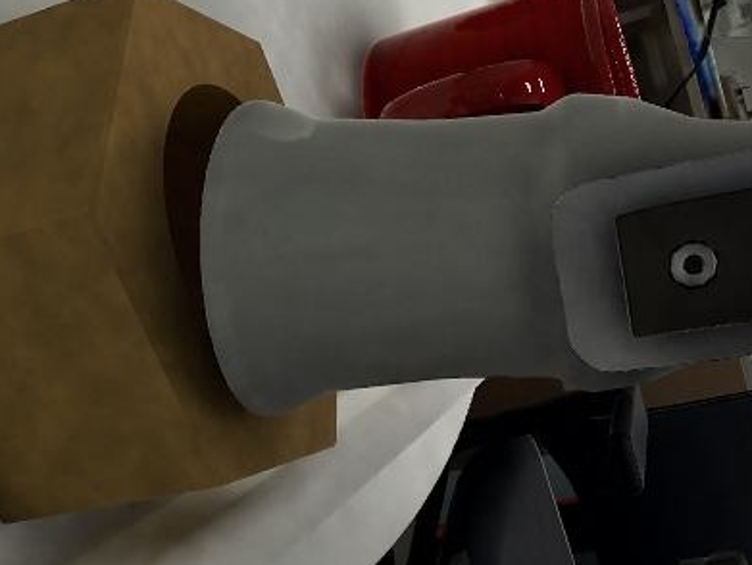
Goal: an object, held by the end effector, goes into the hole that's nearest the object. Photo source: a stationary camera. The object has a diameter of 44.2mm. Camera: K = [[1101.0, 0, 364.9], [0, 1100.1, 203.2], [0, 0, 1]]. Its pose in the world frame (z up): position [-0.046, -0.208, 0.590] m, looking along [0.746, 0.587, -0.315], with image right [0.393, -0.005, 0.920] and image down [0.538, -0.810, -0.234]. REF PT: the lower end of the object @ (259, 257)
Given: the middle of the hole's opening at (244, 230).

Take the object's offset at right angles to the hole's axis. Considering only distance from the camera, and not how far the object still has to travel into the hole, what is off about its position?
It is too close to the camera
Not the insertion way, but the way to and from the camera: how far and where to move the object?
11.1 mm farther from the camera
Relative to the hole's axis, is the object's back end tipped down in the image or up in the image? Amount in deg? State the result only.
down, 10.5°
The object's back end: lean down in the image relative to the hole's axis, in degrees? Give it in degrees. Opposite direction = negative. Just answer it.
10.5
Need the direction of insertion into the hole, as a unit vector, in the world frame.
[0.00, 0.00, -1.00]
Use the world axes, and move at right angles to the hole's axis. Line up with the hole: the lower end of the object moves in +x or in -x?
+x
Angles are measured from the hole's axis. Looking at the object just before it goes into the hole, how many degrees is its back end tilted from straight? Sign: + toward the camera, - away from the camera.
-3.8°
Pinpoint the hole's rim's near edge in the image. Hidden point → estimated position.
(173, 246)
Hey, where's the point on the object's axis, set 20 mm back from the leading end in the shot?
(397, 250)
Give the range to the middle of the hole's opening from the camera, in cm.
17.0 cm
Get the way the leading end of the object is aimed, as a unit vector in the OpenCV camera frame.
[-0.97, 0.06, 0.25]
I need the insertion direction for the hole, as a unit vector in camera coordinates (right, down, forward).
[-0.92, 0.23, 0.31]
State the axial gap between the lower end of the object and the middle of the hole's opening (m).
0.0063 m
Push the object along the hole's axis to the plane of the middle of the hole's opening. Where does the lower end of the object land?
(220, 267)
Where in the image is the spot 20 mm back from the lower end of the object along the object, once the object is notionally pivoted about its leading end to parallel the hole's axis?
(390, 225)
